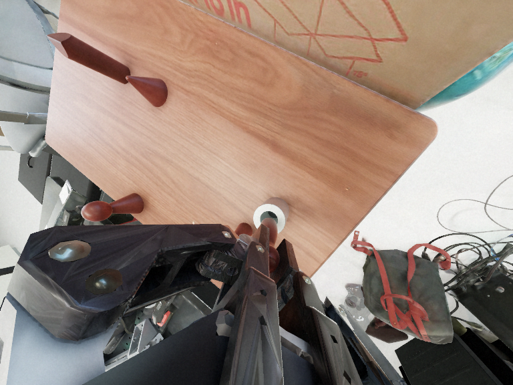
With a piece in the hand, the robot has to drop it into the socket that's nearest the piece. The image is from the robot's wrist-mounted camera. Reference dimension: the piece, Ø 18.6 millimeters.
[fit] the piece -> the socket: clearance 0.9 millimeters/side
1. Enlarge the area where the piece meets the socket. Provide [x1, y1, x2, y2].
[220, 170, 320, 270]
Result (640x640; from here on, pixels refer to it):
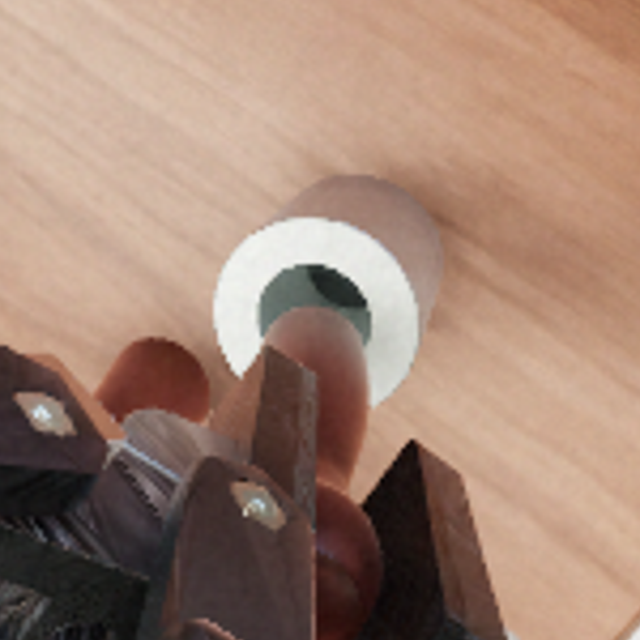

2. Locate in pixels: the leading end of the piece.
(312, 354)

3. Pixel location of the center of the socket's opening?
(313, 320)

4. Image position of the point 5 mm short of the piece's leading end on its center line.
(311, 364)

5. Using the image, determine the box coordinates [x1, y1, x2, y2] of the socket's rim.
[257, 263, 371, 376]

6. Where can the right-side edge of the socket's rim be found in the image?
(371, 326)

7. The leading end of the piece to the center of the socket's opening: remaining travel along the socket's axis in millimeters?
2.7 mm

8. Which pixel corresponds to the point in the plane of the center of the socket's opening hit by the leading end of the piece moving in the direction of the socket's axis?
(315, 348)

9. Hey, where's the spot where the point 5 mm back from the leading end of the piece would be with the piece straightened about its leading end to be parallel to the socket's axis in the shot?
(305, 364)

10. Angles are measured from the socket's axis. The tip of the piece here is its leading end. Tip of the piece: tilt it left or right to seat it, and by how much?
Right by 11°

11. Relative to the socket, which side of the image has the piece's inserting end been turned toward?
Left

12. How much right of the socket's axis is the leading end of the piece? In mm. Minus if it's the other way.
0.5

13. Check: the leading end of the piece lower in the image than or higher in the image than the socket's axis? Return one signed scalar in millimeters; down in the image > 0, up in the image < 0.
5.1

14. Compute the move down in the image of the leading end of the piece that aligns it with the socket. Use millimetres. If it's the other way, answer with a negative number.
-5.1

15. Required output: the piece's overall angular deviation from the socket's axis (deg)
11 degrees
